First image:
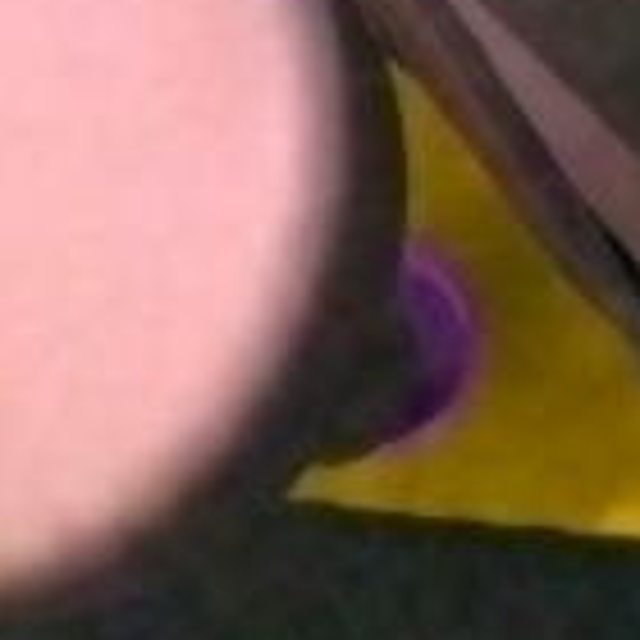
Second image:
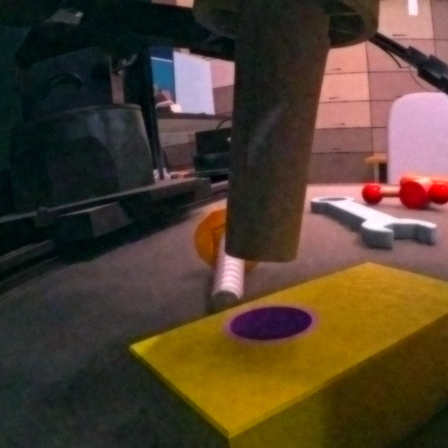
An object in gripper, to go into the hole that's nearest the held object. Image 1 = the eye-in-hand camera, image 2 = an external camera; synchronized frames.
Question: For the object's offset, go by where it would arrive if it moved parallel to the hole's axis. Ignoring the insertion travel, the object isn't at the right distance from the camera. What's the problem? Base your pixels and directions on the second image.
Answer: It's too far from the camera.
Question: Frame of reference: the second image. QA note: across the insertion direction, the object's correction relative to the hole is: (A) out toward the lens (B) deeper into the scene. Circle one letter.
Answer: A
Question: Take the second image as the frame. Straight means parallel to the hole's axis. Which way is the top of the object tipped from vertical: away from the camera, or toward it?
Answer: away
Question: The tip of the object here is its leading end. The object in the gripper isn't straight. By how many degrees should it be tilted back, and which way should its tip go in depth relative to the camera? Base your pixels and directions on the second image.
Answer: 5°, tip away from the camera
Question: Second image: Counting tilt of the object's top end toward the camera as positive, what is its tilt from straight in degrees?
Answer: -5°
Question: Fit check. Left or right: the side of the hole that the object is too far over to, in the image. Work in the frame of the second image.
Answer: Left
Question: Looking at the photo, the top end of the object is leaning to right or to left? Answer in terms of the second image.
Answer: right
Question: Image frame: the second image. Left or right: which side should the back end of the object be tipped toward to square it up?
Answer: Left
